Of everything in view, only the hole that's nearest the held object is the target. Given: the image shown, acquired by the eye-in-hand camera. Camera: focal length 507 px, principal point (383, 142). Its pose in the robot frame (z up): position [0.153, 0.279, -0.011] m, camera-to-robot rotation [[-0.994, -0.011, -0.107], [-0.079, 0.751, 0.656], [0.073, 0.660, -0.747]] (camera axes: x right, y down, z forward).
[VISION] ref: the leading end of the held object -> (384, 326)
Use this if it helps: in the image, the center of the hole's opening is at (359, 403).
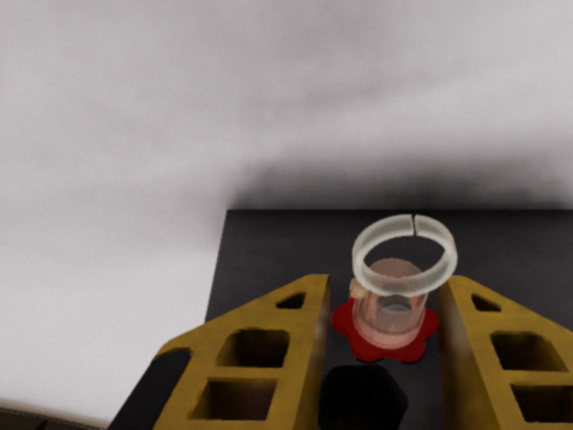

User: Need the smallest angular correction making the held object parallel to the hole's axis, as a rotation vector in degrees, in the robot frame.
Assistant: [-4, 0, 5]
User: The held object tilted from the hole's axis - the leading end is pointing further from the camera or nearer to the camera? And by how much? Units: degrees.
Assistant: 5 deg nearer
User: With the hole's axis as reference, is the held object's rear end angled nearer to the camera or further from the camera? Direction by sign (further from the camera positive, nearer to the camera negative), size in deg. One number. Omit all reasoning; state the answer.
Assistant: 5
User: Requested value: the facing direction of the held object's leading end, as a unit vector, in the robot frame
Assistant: [0.10, 0.99, 0.07]
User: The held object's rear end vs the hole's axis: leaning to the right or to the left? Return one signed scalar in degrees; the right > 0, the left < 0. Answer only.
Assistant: 4
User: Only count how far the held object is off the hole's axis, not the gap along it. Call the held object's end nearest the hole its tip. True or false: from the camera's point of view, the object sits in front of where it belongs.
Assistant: False
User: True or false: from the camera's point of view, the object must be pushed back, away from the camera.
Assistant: False
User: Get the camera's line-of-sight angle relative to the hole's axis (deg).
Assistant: 22
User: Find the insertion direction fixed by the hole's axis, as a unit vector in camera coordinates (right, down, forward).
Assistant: [-0.09, 0.75, 0.65]
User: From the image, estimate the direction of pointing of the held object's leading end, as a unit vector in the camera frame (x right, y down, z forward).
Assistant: [-0.17, 0.79, 0.58]
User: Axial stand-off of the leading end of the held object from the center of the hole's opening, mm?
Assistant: 27.6 mm
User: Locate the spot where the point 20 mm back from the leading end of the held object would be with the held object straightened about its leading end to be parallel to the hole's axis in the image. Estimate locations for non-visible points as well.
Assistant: (392, 276)
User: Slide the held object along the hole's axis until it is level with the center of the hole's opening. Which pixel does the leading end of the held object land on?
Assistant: (374, 379)
